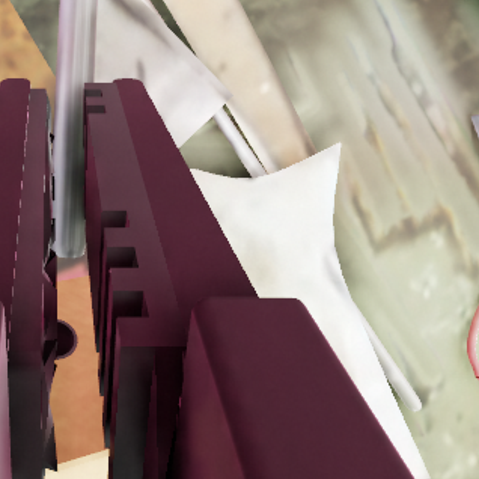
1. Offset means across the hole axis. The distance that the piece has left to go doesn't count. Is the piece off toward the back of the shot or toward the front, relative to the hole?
Toward the front
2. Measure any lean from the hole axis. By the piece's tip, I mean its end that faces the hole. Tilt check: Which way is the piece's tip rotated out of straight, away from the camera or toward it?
The tip is rotated 23° toward the camera.
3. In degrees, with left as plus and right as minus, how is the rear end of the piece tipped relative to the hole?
+3°
